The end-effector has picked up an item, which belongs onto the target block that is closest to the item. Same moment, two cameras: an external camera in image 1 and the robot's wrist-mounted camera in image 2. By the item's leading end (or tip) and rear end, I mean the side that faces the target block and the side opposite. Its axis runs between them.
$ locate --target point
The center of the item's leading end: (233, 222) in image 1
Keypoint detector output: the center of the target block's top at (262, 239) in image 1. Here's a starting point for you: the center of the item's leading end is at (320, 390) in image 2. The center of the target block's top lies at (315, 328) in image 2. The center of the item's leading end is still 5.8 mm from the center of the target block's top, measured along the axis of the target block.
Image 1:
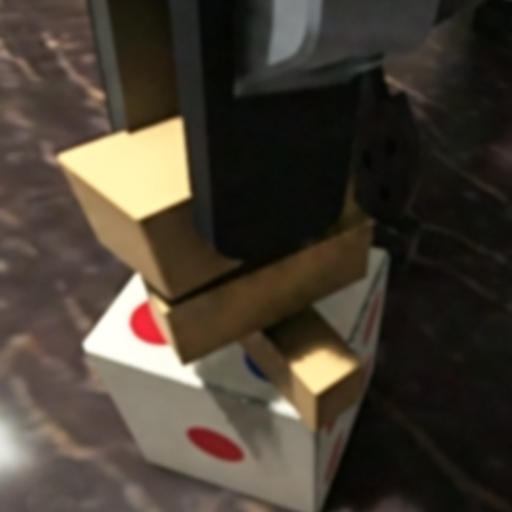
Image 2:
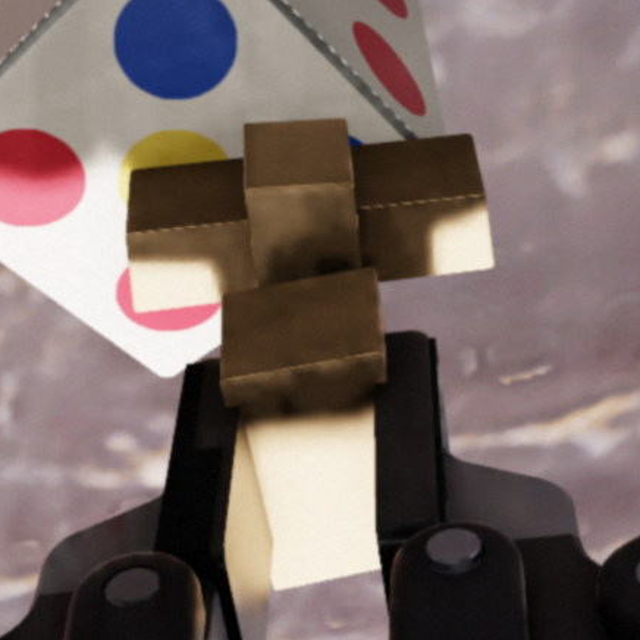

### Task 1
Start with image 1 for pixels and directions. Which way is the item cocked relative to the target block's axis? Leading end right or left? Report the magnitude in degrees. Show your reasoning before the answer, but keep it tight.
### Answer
Leading end at (233, 222)
10 mm back along its center line: (221, 167)
If it were straight, that would be at (225, 167)
The difference has a component of 4.3 px left
At about 7.05 px/mm, that's 4.3 / 7.05 = 0.6 mm
Its rear end leans asin(0.6 / 10) = 3° that way, so its leading end points right
Answer: right, 3°
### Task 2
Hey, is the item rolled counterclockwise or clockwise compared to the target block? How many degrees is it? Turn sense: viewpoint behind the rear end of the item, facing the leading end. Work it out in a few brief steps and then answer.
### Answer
Across its leading end, its midline runs from (127, 273) to (321, 179)
Matched to the target block, that would run from (123, 269) to (325, 182)
So it's rolled about 4° counterclockwise
Answer: counterclockwise, 4°
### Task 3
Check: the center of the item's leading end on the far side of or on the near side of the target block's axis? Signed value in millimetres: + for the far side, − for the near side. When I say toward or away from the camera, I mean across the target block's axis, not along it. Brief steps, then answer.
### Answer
Image 1: leading end at (233, 222), target block at (262, 239)
Image 2: leading end at (320, 390), target block at (315, 328)
Let g be the gap along the axis, d the offset away from image 1's camera, and s the offset to the right in image 1
s ≈ -4.4 mm
In image 1 it looks 3.0 mm out along the axis: 0.76 g + 0.65 d + 0.02 s = 3.0
In image 2 it looks 0.0 mm across the axis (right is positive): -0.91 d + 0.4 s = 0.0
Solving: g = 5.7 mm, d = -1.9 mm
Answer: -1.9
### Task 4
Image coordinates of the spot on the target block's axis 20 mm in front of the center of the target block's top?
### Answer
(252, 132)
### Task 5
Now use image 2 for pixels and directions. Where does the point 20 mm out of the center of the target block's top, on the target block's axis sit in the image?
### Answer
(324, 441)
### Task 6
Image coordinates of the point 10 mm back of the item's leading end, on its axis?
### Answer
(323, 450)
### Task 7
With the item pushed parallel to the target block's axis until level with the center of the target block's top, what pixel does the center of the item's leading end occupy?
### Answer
(318, 359)
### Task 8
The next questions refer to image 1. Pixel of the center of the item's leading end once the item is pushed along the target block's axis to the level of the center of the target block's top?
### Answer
(237, 249)
